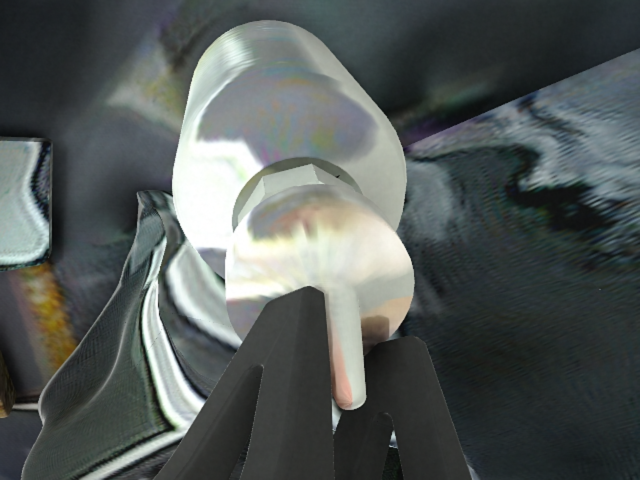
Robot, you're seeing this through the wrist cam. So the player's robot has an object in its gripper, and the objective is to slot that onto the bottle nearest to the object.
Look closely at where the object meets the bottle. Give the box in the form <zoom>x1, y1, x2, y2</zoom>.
<zoom>150, 70, 530, 450</zoom>
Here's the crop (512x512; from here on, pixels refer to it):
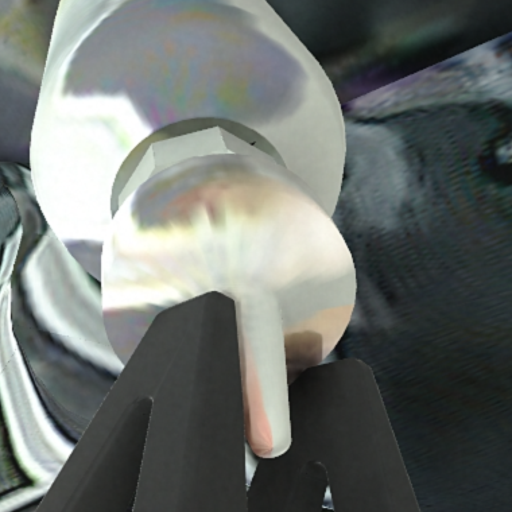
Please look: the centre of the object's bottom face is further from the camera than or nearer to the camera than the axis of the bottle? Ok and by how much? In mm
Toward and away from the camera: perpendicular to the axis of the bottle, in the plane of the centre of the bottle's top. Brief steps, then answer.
Leading end at (219, 259), bottle at (209, 231)
Gap along the axis ≈ 14.1 mm
Pushed straight on, it lands at (208, 217)
Its miss has a component of 13.8 px nearer to the camera
Scale that way ≈ 4.97 px/mm
Offset = 13.8 / 4.97 = 2.8 mm
Answer: Nearer, 2.8 mm
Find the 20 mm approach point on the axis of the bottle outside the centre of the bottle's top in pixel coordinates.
(226, 294)
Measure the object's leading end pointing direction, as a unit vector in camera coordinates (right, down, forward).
[-0.16, -0.48, 0.87]
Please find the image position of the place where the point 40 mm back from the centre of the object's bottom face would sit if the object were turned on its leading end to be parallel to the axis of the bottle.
(266, 438)
